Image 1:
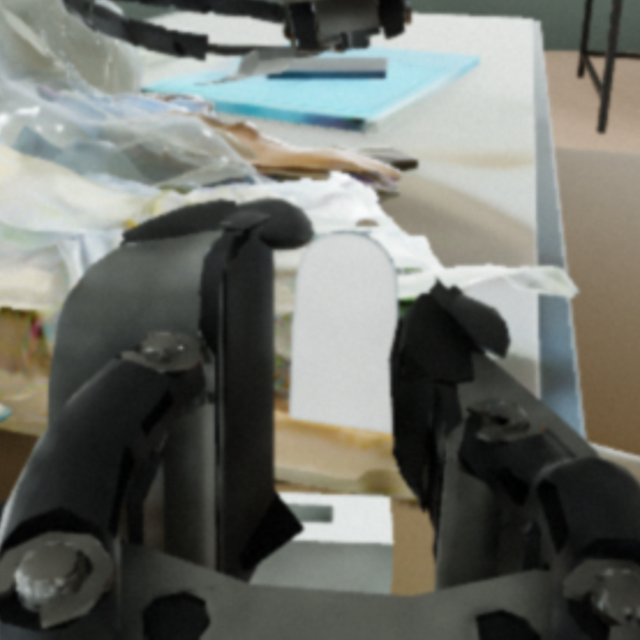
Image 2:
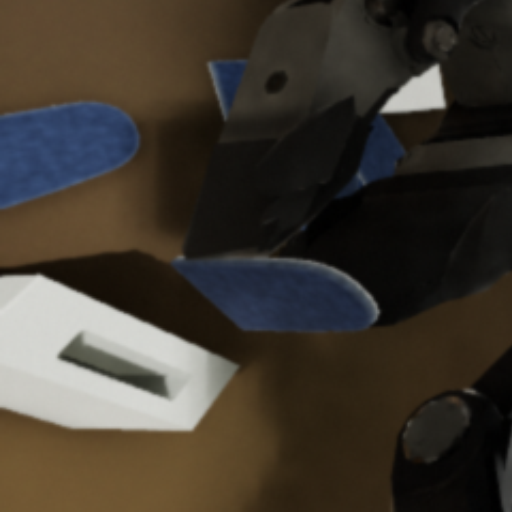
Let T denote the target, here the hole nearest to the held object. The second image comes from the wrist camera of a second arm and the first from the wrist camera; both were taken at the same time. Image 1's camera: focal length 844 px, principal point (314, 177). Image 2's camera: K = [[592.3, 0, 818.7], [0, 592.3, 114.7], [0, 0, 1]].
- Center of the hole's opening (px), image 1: (276, 512)
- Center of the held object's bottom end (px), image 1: (341, 424)
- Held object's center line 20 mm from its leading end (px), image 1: (345, 323)
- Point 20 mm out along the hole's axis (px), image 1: (276, 426)
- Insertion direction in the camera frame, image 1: [-0.02, 0.96, 0.30]
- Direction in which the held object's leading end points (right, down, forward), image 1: [-0.03, 0.97, 0.25]
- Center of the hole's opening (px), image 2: (129, 367)
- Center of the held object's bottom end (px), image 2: (211, 294)
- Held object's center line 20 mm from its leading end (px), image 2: (292, 296)
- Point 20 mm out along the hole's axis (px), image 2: (206, 366)
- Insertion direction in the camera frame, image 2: [-0.98, 0.08, 0.19]
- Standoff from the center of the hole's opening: 27 mm
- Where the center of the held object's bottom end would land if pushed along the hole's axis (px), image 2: (106, 298)
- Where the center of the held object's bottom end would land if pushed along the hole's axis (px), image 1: (337, 545)

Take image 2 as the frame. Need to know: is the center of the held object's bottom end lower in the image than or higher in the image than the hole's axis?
Higher

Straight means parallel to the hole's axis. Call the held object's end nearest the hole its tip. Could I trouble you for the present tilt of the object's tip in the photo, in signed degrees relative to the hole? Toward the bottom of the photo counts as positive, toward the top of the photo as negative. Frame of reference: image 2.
-2°

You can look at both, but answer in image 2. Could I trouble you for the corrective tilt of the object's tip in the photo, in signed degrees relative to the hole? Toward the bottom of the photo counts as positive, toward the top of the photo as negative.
+2°

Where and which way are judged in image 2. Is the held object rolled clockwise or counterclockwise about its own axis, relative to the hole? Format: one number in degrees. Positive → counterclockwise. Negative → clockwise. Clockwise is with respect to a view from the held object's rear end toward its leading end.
-12

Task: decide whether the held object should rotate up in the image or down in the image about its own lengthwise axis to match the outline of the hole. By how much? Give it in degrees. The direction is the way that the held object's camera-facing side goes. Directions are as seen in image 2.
12 degrees down

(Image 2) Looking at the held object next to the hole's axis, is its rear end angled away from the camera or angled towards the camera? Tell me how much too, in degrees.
1 degree towards

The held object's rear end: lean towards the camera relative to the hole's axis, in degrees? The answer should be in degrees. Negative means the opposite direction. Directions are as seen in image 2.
1

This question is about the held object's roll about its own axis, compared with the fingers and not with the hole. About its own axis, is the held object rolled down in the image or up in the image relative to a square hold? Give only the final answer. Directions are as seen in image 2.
Up

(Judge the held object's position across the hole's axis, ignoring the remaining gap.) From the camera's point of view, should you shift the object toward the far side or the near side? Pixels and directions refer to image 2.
The far side

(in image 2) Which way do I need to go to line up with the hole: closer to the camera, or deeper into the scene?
Deeper into the scene.

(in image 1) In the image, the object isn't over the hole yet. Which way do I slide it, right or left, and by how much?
Left, 12 mm

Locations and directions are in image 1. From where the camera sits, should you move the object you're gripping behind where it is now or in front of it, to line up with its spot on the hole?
Behind

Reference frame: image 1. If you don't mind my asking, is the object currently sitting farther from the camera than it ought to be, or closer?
closer
